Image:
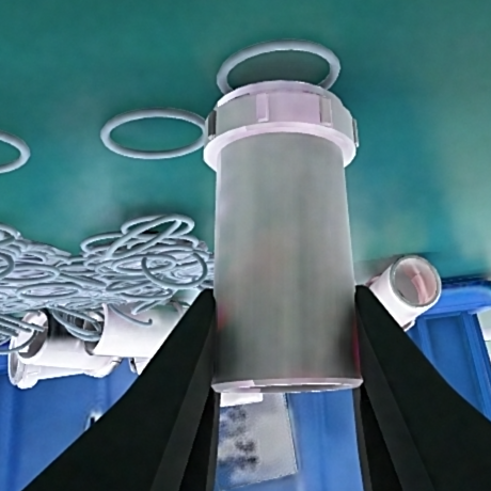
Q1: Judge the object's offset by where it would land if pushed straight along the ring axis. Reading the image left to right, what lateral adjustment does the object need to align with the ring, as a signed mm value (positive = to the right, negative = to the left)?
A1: +1 mm
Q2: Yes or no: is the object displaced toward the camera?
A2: No
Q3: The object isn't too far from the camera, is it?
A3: Yes, it is.
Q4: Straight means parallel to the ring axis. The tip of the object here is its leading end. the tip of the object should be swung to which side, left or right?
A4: left
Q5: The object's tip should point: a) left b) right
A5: a
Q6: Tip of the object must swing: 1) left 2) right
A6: 1
